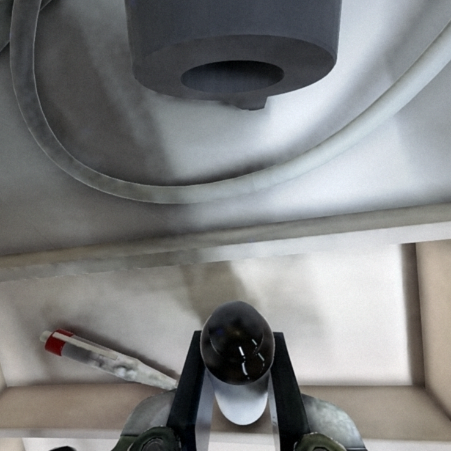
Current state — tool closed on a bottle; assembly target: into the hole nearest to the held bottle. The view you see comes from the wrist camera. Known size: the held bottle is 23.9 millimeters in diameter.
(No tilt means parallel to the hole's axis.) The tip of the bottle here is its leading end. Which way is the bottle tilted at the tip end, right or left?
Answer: Left
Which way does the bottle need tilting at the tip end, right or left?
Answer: Right
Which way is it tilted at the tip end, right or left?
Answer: left
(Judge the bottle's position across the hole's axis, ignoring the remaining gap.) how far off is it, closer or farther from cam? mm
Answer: closer, 7 mm
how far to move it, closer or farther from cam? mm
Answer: farther, 7 mm
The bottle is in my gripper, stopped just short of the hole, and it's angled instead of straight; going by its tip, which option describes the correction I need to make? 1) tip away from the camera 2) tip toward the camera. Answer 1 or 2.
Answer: 1
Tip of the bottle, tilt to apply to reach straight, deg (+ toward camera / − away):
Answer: -26°
